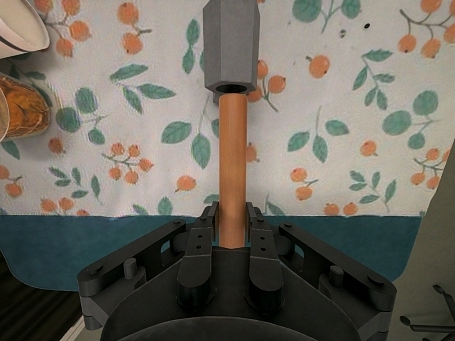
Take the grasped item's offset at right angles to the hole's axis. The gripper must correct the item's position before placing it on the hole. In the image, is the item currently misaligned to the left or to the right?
To the right
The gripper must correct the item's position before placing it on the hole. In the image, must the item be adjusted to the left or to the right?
To the left
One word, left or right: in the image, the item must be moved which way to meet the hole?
left
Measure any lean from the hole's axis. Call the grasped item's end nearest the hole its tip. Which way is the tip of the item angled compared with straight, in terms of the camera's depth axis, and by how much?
Away from the camera, 5°
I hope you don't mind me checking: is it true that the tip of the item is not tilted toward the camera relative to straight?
Yes
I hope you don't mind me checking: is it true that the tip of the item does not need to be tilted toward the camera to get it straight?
No
